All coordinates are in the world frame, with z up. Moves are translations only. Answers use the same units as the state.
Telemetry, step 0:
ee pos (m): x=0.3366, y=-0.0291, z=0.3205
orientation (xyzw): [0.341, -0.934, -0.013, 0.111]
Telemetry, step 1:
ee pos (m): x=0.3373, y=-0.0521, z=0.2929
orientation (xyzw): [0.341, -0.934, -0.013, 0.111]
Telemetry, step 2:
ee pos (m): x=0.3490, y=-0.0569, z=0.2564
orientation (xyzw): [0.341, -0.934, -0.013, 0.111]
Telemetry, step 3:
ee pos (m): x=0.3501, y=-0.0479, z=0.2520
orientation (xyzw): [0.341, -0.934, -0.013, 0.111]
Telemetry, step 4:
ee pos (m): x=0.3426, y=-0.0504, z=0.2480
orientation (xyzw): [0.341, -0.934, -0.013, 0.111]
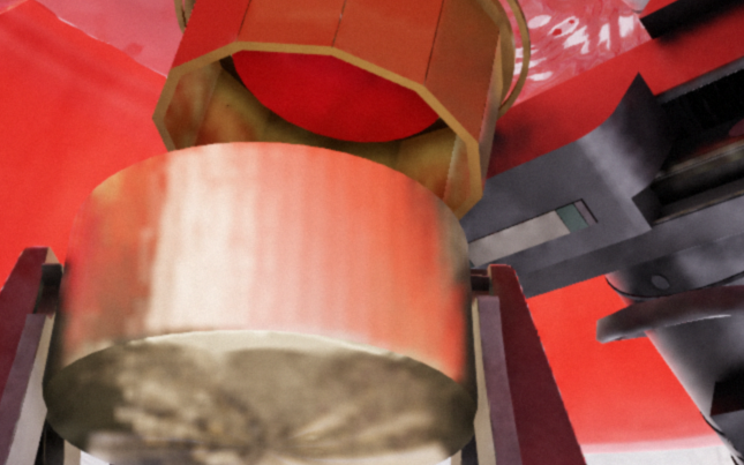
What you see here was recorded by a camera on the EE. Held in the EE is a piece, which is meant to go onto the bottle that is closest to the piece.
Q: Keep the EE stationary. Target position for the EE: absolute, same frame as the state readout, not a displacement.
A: x=0.3426, y=-0.0504, z=0.2480

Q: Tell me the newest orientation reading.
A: [0.341, -0.934, -0.013, 0.111]

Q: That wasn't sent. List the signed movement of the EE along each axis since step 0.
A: x=0.0060, y=-0.0213, z=-0.0725

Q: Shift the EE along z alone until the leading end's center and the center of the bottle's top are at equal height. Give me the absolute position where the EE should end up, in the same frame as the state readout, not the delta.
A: x=0.3426, y=-0.0504, z=0.2353
